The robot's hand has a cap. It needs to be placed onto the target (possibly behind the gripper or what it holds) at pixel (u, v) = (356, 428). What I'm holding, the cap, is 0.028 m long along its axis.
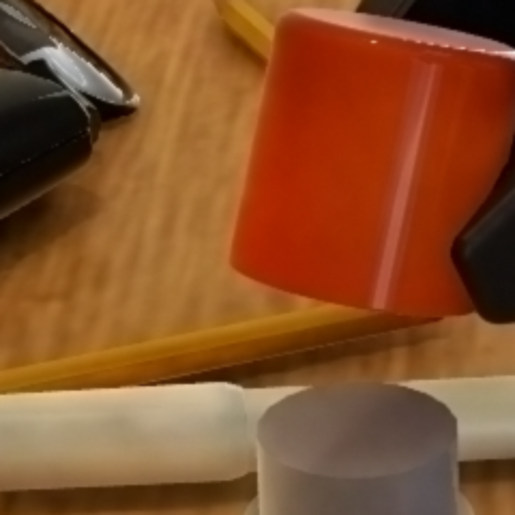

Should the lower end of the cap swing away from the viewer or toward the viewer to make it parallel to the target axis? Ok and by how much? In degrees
away, 16 degrees
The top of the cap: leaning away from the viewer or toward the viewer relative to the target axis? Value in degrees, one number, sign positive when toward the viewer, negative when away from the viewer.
-16
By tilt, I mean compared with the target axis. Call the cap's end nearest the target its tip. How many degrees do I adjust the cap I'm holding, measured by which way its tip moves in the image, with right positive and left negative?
12°
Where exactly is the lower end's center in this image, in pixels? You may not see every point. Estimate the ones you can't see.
(352, 285)
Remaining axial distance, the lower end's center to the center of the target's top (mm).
17.1 mm
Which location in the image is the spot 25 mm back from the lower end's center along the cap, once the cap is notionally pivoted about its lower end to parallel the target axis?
(347, 64)
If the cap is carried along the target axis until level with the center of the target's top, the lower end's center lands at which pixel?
(356, 427)
